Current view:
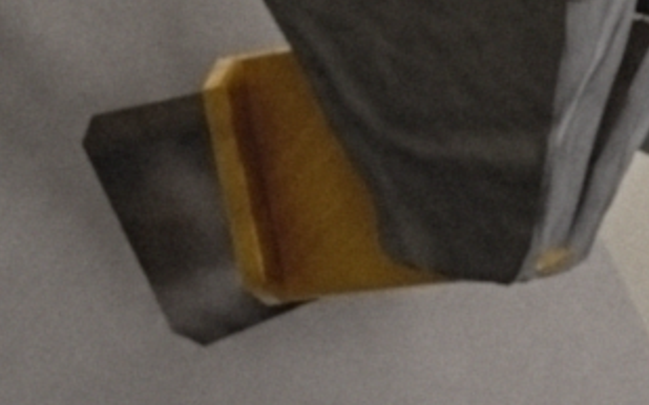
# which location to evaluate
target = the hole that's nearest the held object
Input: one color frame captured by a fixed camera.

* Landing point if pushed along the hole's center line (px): x=270, y=195
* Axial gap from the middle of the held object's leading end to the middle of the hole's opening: 8.1 mm
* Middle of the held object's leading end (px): x=343, y=155
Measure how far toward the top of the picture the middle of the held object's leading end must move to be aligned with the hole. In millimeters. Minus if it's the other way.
0.1
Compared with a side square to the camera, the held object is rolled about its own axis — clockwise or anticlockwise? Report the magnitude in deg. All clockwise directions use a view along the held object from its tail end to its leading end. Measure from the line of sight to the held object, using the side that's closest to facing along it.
Anticlockwise, 4.0°
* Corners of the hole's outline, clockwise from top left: x=69, y=119, x=338, y=61, x=429, y=253, x=183, y=356
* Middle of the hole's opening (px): x=268, y=193
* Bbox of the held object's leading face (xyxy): [193, 25, 463, 312]
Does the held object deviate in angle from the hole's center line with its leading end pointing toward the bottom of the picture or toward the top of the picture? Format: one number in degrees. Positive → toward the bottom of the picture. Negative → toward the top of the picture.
-17.1
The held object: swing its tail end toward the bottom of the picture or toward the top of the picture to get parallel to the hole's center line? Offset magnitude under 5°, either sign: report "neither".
Up
